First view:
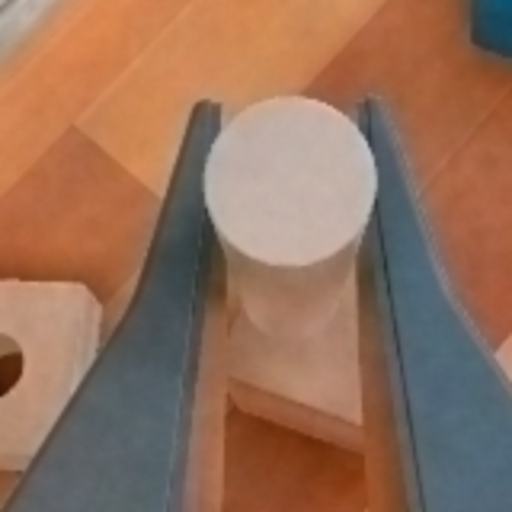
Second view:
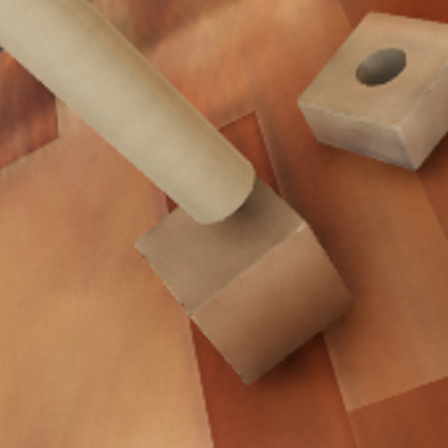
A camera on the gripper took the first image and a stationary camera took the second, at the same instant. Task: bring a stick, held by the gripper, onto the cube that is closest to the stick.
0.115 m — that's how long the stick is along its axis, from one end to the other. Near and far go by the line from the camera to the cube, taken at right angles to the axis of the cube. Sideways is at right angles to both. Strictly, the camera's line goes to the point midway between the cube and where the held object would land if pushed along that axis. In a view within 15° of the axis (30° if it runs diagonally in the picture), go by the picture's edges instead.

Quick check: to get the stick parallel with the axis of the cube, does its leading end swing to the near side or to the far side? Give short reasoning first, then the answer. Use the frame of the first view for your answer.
If it were straight, the stick would be seen about 16° from end-on
It's seen about 6° from end-on
Its back end leans 16 - 6 = 10° to the near side, so its leading end points to the far side
Final answer: near side
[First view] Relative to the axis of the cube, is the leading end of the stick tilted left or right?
left
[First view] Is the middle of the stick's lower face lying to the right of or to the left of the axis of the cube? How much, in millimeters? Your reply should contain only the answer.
4.2 mm left
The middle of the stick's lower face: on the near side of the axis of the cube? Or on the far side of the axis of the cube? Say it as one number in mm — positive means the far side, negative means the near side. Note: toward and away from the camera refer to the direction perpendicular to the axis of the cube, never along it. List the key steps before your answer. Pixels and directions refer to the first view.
The first view: leading end at (291, 291), cube at (329, 319)
The second view: leading end at (223, 192), cube at (214, 233)
Let g be the gap along the axis, d the offset away from the first view's camera, and s the offset to the right in the first view
s ≈ -4.2 mm
In the first view it looks 6.1 mm out along the axis: 0.26 g + 0.97 d + 0.03 s = 6.1
In the second view it looks 5.7 mm out along the axis: 0.72 g - 0.49 d - 0.49 s = 5.7
Solving: g = 8.0 mm, d = 4.3 mm
Final answer: +4.3
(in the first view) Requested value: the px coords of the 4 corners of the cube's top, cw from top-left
(278, 210), (445, 267), (384, 435), (211, 372)
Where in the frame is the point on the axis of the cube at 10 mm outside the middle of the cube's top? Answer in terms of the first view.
(324, 303)
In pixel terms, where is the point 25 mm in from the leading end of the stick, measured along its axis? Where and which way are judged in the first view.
(289, 273)
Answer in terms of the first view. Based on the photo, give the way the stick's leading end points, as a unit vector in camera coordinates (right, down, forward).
[-0.04, 0.27, 0.96]
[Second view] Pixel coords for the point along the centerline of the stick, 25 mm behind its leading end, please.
(145, 116)
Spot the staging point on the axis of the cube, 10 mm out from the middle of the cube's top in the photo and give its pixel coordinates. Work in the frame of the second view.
(193, 203)
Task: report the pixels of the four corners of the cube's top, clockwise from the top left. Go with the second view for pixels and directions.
(131, 242), (237, 156), (308, 222), (189, 316)
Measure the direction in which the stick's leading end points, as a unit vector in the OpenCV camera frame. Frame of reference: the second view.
[0.68, 0.48, 0.55]
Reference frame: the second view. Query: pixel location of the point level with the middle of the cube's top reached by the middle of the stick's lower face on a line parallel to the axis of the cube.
(238, 215)
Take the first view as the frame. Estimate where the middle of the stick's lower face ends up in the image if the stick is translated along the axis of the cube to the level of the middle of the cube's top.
(296, 304)
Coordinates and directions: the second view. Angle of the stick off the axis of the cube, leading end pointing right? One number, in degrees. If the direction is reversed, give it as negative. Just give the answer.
+9
